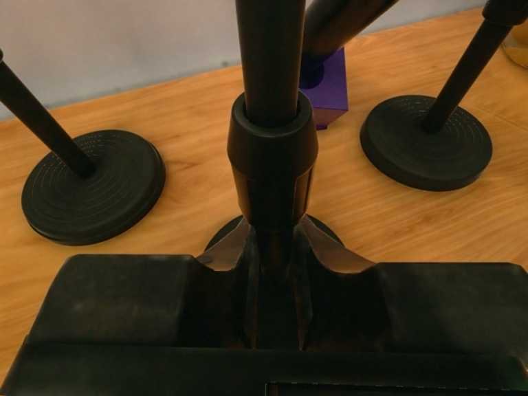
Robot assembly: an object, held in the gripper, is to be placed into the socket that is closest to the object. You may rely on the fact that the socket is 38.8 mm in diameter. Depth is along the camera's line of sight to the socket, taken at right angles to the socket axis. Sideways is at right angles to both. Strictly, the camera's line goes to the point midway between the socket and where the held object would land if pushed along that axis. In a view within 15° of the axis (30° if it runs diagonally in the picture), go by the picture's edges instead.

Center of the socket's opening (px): (303, 66)
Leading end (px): (303, 50)
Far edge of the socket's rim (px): (314, 50)
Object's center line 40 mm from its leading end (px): (333, 19)
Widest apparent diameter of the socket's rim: 48 px
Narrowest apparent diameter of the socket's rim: 39 px
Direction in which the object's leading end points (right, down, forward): [-0.36, -0.01, 0.93]
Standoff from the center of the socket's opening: 8.7 mm
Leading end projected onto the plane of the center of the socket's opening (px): (298, 56)
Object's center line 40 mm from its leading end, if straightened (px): (328, 12)
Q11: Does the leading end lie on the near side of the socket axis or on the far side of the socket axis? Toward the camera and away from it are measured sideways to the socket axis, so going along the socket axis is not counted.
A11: Far side
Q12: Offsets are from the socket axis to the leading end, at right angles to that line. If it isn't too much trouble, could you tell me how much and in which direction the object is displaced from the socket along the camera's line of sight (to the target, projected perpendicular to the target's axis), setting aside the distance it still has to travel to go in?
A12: 4.6 mm away from the camera
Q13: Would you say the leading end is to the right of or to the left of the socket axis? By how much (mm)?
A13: Left, 7.8 mm
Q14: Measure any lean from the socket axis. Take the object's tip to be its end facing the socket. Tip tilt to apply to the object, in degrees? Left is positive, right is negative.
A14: -7°
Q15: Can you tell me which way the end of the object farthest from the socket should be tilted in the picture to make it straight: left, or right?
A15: Left
